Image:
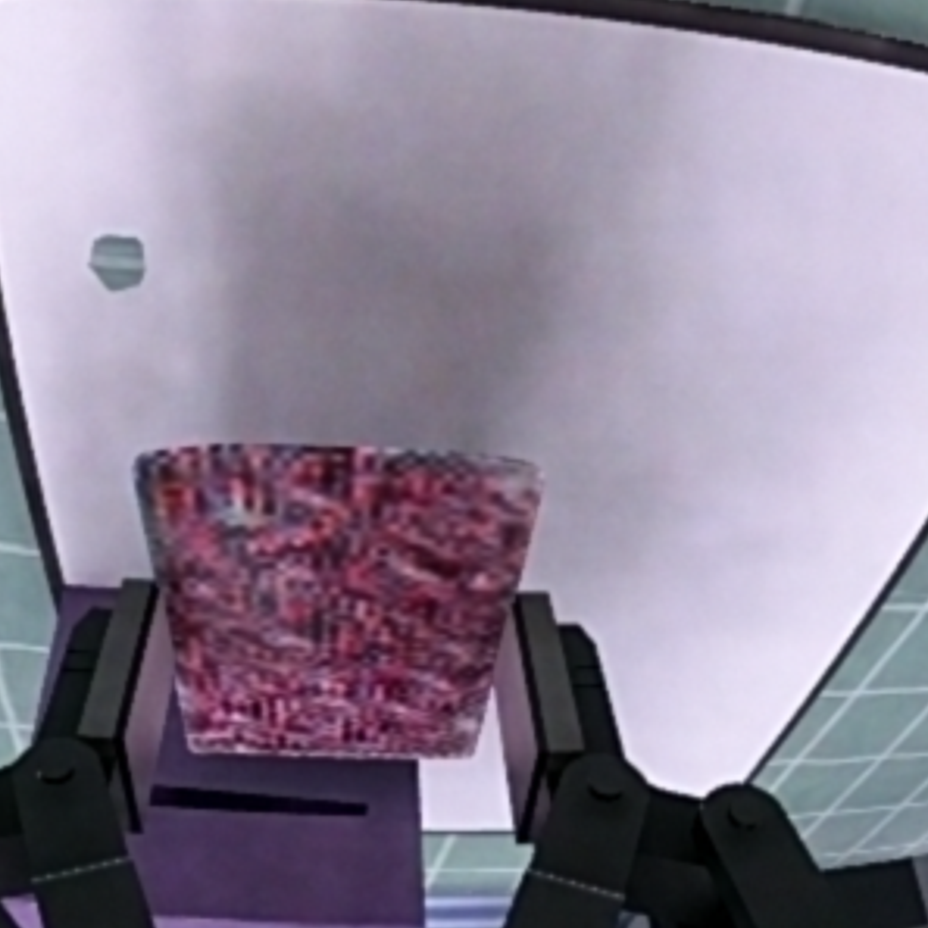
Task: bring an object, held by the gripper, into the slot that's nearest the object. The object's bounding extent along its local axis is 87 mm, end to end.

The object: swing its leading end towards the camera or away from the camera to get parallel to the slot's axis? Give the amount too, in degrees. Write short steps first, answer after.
Leading end at (331, 755)
50 mm back along its center line: (334, 612)
If it were straight, that would be at (338, 612)
The difference has a component of 0.2 px away from the camera
At about 5.01 px/mm, that's 0.2 / 5.01 = 0.0 mm
Its back end leans asin(0.0 / 50) = 0° that way
Answer: 0°
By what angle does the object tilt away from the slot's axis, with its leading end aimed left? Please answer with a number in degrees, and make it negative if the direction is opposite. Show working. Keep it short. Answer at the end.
Leading end at (331, 755)
50 mm back along its center line: (334, 612)
If it were straight, that would be at (338, 612)
The difference has a component of 4.0 px left
At about 6.19 px/mm, that's 4.0 / 6.19 = 0.6 mm
Its back end leans asin(0.6 / 50) = 1° that way, so its leading end points right
Answer: -1
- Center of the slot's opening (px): (226, 800)
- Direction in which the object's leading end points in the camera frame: [-0.06, 0.76, 0.65]
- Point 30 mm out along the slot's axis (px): (216, 734)
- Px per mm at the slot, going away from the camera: 4.1
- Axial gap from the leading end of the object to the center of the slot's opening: 19.2 mm
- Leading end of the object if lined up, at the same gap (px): (220, 760)
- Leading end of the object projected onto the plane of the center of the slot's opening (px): (329, 796)
